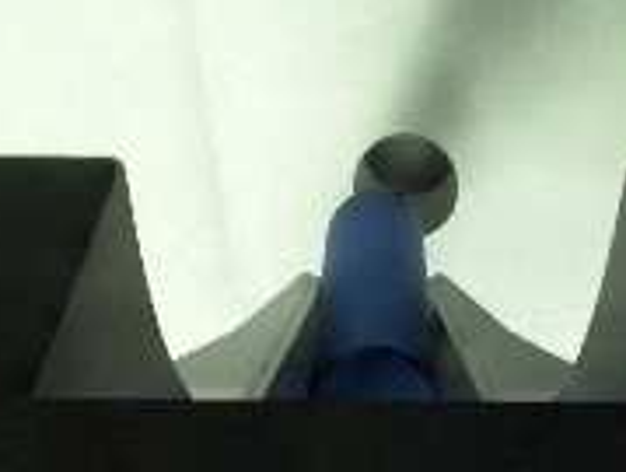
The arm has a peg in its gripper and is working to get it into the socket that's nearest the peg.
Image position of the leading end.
(374, 241)

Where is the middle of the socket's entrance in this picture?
(405, 186)

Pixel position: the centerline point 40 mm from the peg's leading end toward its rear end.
(373, 379)

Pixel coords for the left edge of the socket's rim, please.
(353, 178)

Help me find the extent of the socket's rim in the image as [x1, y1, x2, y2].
[353, 133, 457, 238]

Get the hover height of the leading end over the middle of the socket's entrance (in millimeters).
7 mm

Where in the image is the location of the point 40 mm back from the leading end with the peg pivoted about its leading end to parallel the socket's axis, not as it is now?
(348, 433)

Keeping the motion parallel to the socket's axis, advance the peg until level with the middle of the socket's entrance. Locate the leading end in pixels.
(377, 217)

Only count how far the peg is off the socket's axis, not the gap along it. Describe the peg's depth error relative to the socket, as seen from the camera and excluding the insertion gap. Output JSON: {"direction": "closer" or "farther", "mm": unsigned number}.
{"direction": "farther", "mm": 6}

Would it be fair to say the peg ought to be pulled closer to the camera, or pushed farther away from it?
pulled

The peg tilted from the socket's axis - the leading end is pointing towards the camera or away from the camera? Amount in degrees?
away, 9 degrees

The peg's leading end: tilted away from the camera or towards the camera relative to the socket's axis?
away

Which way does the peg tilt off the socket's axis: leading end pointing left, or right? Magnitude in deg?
left, 3 degrees
